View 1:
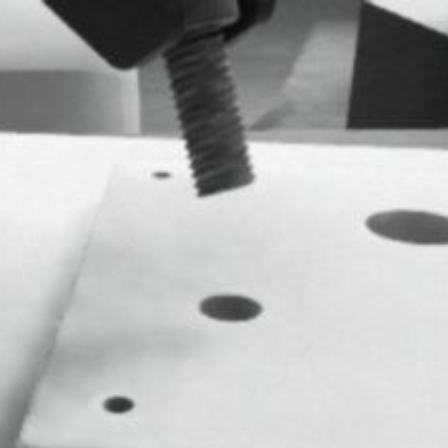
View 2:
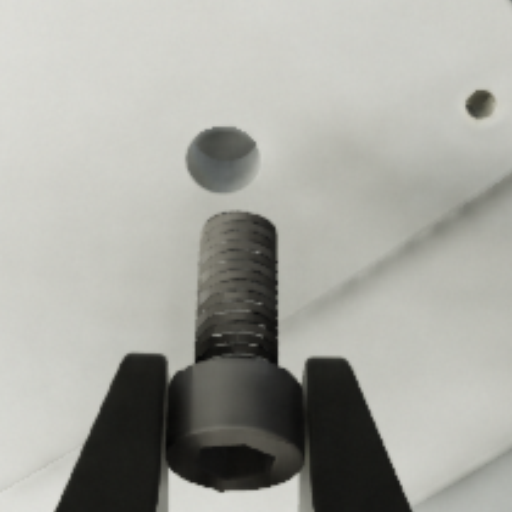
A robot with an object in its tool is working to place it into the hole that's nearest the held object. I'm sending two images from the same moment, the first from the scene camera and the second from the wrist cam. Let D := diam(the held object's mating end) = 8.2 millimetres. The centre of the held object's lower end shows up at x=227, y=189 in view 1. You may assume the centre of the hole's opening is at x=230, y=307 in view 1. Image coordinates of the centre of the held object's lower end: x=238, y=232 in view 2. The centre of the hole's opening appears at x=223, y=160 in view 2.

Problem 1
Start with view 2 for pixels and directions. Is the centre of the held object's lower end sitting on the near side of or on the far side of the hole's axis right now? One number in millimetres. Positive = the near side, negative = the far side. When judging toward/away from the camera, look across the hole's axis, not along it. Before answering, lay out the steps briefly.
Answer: View 2: leading end at x=238, y=232, hole at x=223, y=160
View 1: leading end at x=227, y=189, hole at x=230, y=307
Let g be the gap along the axis, d the offset away from view 2's camera, and s the offset to the right in view 2
s ≈ 2.1 mm
In view 2 it looks 7.6 mm out along the axis: 0.42 g + 0.91 d - 0.02 s = 7.6
In view 1 it looks 15.3 mm out along the axis: 0.91 g + 0.26 d - 0.32 s = 15.3
Solving: g = 17.5 mm, d = 0.3 mm
=> -0.3

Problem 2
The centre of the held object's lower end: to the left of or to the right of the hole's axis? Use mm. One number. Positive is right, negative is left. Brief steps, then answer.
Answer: Leading end at x=238, y=232, hole at x=223, y=160
Gap along the axis ≈ 17.4 mm
Pushed straight in, it lands at x=240, y=163
Its miss has a component of 17.2 px right
Scale that way ≈ 8.27 px/mm
Offset = 17.2 / 8.27 = 2.1 mm
=> +2.1

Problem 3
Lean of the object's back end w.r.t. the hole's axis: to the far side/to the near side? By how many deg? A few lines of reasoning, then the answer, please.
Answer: Leading end at x=238, y=232
20 mm back along its center line: x=235, y=391
If it were straight, that would be at x=236, y=335
The difference has a component of 64.4 px to the far side
At about 8.56 px/mm, that's 64.4 / 8.56 = 7.5 mm
Its back end leans asin(7.5 / 20) = 22° that way, so its leading end points to the near side
=> 22° to the far side
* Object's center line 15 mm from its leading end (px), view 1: x=199, y=72
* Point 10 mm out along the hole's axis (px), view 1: x=235, y=239
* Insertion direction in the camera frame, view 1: [-0.02, 0.86, 0.50]
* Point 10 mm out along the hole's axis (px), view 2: x=221, y=198
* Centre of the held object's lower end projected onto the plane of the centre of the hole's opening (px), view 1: x=219, y=310

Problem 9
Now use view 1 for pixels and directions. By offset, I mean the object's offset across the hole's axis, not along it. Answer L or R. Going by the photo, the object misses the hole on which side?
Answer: L

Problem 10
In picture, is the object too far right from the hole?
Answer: No
